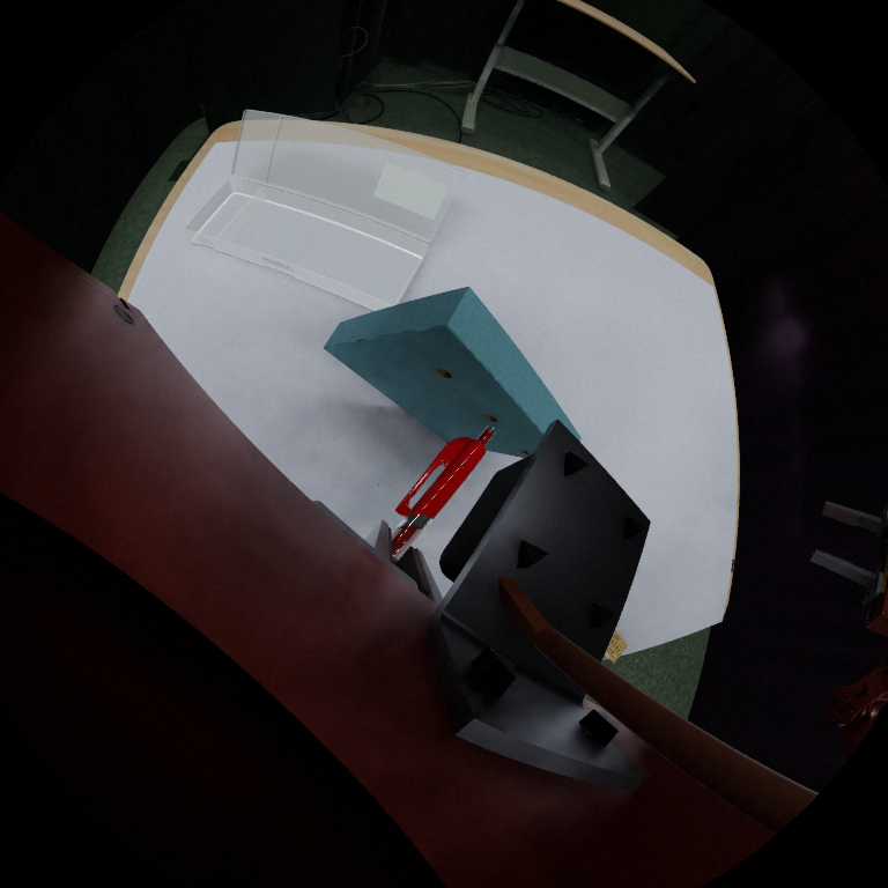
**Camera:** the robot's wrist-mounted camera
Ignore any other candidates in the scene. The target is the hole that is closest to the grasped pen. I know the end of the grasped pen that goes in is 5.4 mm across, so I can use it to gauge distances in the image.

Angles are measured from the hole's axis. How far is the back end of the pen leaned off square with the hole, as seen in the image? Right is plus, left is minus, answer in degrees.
-13°
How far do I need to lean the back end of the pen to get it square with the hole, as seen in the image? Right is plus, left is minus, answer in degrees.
13°
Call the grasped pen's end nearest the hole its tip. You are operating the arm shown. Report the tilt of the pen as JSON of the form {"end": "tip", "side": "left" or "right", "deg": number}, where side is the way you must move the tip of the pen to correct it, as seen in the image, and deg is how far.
{"end": "tip", "side": "left", "deg": 13}
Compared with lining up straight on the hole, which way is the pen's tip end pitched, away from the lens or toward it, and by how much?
Away from the lens, 7°
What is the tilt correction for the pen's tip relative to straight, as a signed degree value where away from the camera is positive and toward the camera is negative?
-7°
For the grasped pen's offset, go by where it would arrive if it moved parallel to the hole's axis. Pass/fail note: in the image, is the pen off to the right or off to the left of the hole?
Off to the right
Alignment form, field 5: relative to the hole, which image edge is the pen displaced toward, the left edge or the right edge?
Right edge
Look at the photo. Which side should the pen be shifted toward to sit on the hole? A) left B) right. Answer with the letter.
A
